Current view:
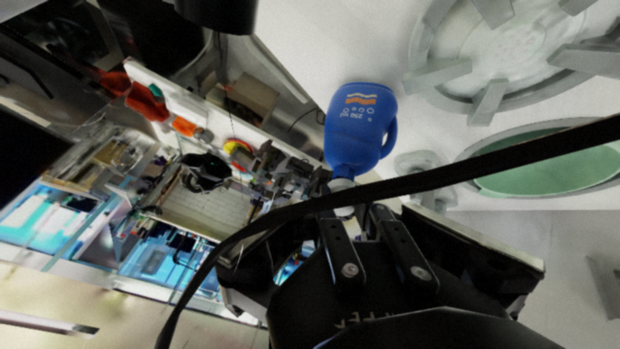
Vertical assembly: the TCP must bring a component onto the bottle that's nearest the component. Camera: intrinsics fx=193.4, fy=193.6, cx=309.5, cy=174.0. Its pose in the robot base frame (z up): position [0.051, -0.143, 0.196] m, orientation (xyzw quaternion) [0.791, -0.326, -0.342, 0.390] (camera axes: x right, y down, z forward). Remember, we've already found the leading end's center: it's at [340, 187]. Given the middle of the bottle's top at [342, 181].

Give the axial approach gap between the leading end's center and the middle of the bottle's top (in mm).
4.3 mm
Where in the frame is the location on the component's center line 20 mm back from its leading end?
[342, 206]
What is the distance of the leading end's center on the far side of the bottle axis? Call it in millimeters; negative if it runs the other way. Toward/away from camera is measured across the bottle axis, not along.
2.3
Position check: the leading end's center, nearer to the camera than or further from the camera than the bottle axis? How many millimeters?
Further, 2.3 mm
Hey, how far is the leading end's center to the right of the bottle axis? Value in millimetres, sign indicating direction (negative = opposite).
-0.4
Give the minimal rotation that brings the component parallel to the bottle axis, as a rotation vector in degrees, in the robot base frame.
[-5, -19, 0]
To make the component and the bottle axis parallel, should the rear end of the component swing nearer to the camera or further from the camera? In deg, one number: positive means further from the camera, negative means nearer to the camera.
12
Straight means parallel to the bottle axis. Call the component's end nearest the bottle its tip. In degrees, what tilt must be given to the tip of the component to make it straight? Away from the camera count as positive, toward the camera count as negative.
-12°
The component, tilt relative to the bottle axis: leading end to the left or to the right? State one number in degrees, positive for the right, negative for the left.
-15
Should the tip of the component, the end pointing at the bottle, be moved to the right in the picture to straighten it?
Yes
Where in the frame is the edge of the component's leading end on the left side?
[326, 186]
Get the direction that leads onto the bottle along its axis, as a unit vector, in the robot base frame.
[0.00, 0.00, -1.00]
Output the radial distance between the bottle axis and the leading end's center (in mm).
2.3 mm
